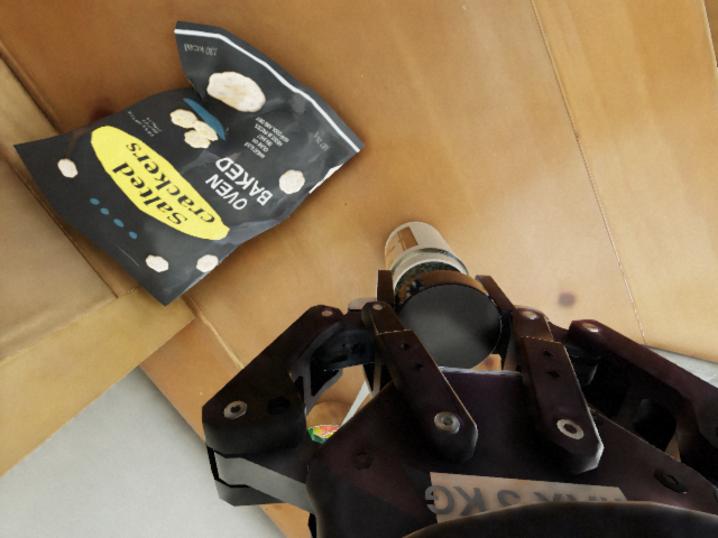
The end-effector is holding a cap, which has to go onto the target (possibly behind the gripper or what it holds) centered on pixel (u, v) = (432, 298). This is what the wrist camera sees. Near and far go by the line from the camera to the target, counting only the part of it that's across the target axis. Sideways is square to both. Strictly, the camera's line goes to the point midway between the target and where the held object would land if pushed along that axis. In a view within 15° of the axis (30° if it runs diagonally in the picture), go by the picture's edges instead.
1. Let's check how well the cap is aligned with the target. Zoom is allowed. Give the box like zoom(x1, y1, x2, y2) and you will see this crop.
zoom(350, 220, 530, 400)
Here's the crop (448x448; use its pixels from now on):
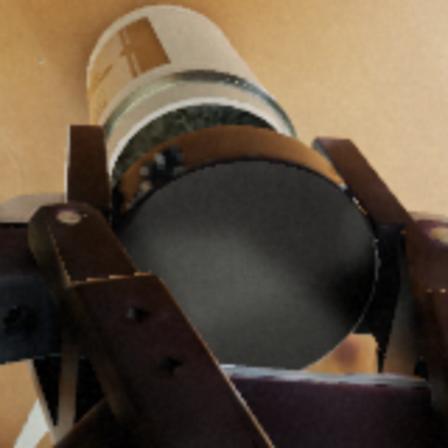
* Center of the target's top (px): x=204, y=194
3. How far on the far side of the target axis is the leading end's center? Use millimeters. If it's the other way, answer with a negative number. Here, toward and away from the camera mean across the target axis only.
0.7
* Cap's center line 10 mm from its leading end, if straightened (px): x=234, y=269
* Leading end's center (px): x=223, y=241
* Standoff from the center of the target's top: 18.9 mm
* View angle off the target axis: 25 degrees
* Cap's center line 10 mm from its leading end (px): x=235, y=272
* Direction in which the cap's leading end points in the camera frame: [0.04, -0.39, 0.92]
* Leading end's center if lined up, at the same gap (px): x=220, y=238
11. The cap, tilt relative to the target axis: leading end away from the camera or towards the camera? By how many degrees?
4 degrees towards
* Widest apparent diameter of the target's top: 208 px
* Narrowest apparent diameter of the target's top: 184 px
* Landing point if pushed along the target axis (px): x=207, y=197
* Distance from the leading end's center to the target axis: 0.8 mm
